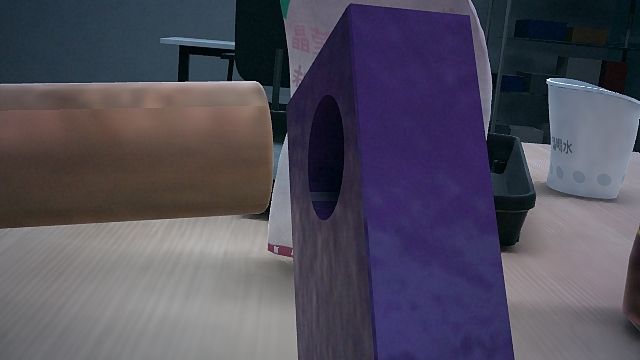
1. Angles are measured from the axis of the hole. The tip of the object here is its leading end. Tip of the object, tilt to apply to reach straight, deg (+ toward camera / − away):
-1.5°

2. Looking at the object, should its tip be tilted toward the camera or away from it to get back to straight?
away

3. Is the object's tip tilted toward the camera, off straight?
Yes.

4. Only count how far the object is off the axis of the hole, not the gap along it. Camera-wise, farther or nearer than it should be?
Nearer

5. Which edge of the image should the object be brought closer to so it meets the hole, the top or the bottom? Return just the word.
bottom

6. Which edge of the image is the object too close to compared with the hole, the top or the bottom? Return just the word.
top

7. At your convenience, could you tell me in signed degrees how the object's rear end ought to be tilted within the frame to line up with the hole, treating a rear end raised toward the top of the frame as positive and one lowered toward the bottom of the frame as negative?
+4.2°

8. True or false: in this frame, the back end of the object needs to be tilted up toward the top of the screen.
True

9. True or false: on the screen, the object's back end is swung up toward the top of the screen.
False
